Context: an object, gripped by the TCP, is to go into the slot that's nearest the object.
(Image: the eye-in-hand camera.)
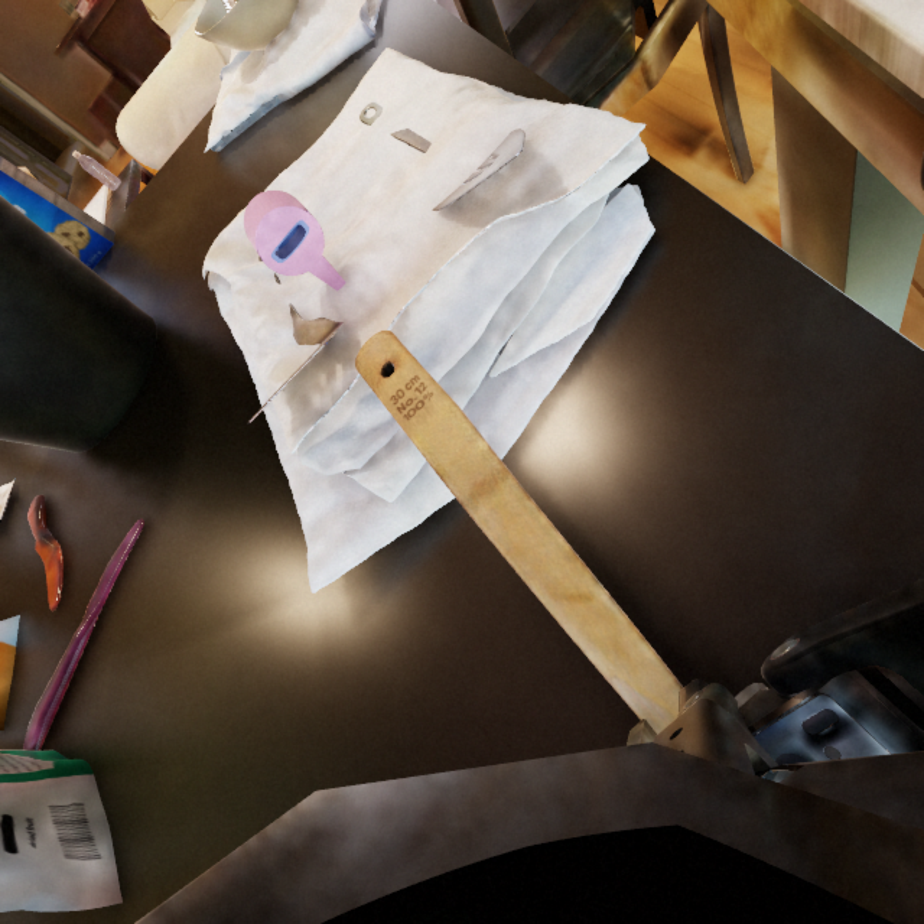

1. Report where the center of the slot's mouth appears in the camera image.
[291, 242]
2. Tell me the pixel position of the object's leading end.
[370, 345]
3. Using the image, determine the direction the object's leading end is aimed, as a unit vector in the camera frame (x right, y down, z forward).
[-0.55, -0.67, 0.51]
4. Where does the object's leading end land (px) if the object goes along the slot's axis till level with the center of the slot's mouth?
[291, 243]
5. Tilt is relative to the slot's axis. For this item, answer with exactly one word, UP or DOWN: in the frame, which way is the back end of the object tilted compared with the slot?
DOWN
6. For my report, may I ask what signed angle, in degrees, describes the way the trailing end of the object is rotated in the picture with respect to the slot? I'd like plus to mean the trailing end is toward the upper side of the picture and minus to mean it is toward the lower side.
-6°
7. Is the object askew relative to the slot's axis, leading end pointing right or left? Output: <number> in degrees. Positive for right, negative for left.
-4
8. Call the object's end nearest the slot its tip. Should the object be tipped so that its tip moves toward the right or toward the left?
Its tip should move toward the right.
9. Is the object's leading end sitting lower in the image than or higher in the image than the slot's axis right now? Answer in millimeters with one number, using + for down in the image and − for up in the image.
0.4
